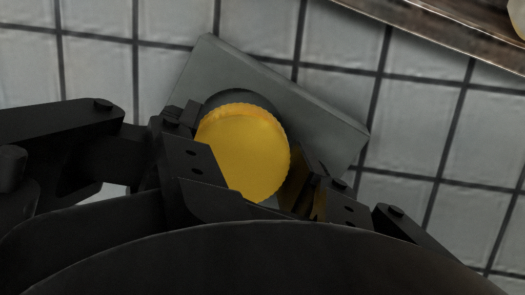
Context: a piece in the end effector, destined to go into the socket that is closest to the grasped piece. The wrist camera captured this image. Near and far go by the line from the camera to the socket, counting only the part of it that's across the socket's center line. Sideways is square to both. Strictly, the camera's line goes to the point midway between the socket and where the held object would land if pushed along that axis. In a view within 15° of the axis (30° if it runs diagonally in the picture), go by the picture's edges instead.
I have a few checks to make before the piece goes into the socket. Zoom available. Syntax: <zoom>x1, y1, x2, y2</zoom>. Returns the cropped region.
<zoom>170, 20, 380, 230</zoom>
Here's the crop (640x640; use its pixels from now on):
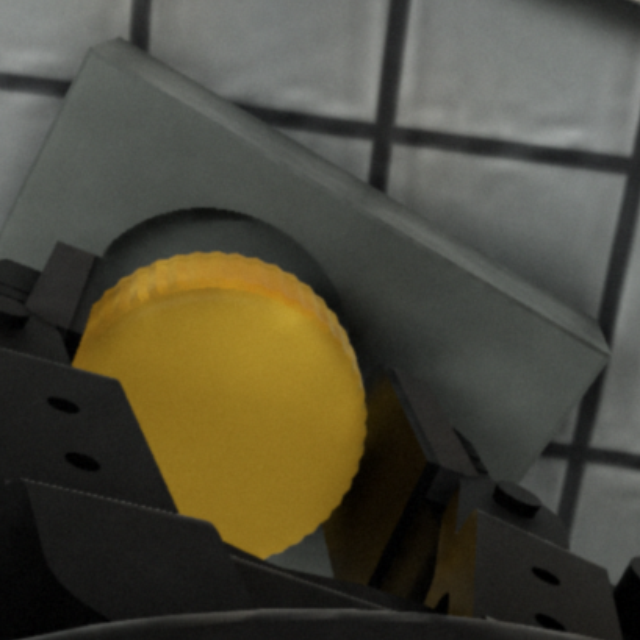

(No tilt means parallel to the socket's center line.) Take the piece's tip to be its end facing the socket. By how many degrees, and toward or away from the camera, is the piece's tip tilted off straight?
5.1 degrees, away from the camera.

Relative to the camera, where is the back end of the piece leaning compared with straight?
Toward the camera

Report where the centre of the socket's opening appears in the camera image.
(209, 346)

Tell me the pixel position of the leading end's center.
(210, 396)

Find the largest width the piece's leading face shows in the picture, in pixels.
299 px

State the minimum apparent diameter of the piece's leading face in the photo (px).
278 px

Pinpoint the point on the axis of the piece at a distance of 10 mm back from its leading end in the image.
(212, 423)

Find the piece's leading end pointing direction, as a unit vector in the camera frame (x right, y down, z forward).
[-0.07, -0.34, 0.94]

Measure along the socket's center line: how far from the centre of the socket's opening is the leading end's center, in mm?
19 mm

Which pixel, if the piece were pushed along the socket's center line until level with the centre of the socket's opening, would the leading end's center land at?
(231, 351)

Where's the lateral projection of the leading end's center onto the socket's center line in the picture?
(185, 391)
